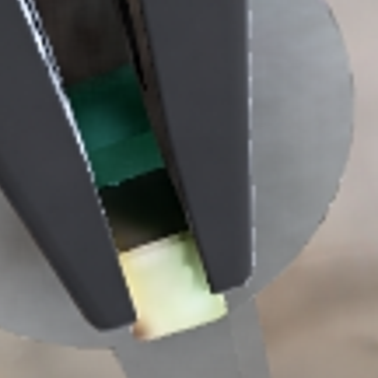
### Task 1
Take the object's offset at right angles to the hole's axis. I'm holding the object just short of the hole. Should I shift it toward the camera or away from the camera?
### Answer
I should shift it toward the camera.
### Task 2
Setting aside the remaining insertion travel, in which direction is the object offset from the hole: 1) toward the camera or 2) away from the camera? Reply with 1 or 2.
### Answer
2
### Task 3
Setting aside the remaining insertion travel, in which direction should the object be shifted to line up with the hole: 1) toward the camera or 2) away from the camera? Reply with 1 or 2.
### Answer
1
